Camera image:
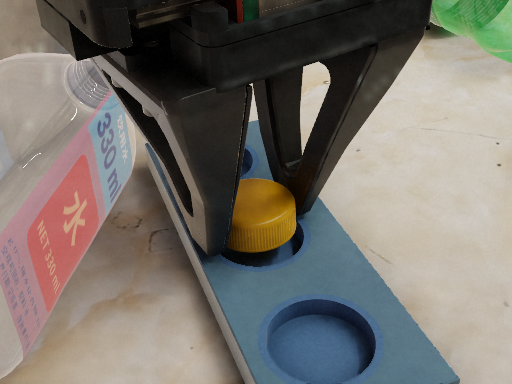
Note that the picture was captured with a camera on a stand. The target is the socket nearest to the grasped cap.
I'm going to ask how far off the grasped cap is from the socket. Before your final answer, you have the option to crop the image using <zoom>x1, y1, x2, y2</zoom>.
<zoom>170, 110, 360, 300</zoom>
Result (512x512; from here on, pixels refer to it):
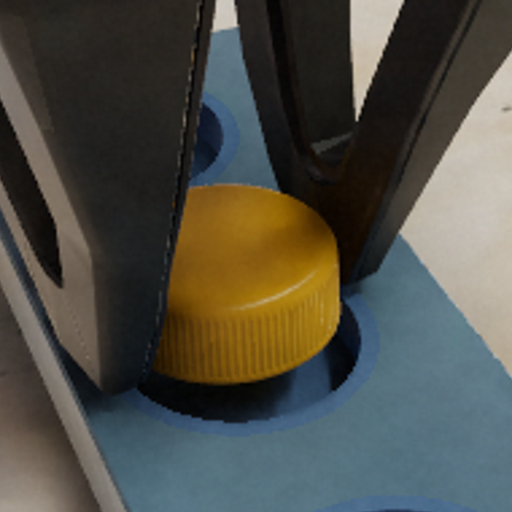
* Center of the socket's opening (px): (237, 337)
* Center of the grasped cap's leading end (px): (224, 311)
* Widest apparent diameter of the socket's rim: 245 px
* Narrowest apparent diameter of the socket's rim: 159 px
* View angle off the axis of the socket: 50°
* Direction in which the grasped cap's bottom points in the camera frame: [0.03, 0.83, 0.56]
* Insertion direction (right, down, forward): [0.02, 0.80, 0.59]
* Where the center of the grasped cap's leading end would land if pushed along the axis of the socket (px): (224, 319)
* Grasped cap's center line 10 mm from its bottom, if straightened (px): (223, 250)
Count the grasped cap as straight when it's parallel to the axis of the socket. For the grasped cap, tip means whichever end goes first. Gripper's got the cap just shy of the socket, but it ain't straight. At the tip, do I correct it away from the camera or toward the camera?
Away
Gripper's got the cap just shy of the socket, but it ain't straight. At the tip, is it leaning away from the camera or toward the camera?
Toward
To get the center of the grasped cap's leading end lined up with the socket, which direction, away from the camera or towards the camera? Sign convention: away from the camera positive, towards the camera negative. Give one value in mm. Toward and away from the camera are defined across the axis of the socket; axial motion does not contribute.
-3.8
